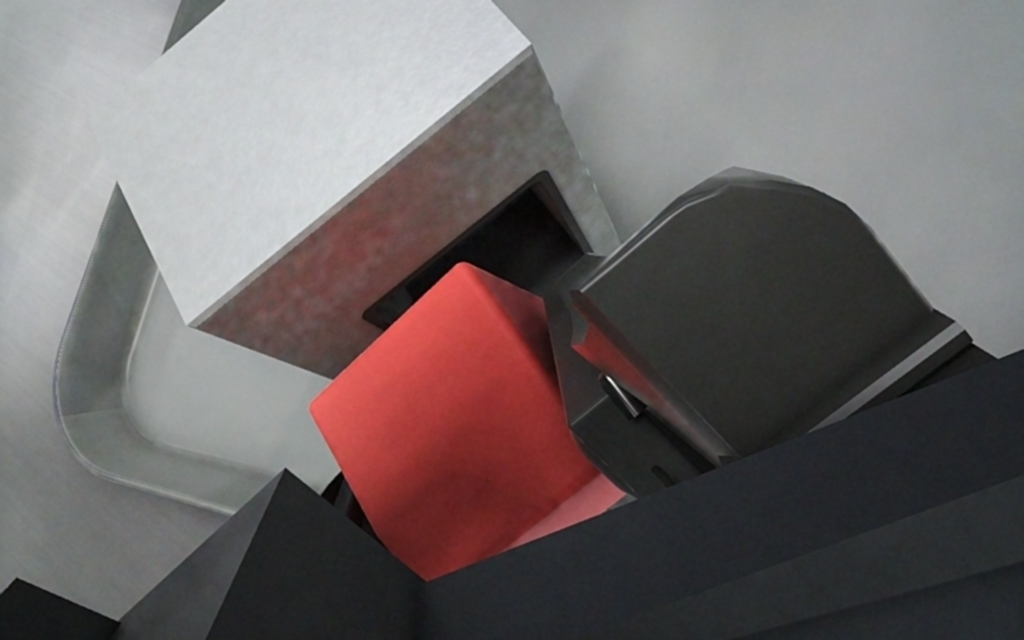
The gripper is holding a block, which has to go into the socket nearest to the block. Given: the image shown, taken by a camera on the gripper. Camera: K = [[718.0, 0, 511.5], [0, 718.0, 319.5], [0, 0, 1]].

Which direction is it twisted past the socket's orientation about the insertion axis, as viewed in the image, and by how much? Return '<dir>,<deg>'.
counterclockwise,9

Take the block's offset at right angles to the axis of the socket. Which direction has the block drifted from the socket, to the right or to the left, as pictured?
It has drifted to the left.

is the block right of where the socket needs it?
no

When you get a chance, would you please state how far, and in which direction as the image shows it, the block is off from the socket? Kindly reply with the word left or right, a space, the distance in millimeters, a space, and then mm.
left 15 mm

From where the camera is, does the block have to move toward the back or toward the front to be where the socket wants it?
back
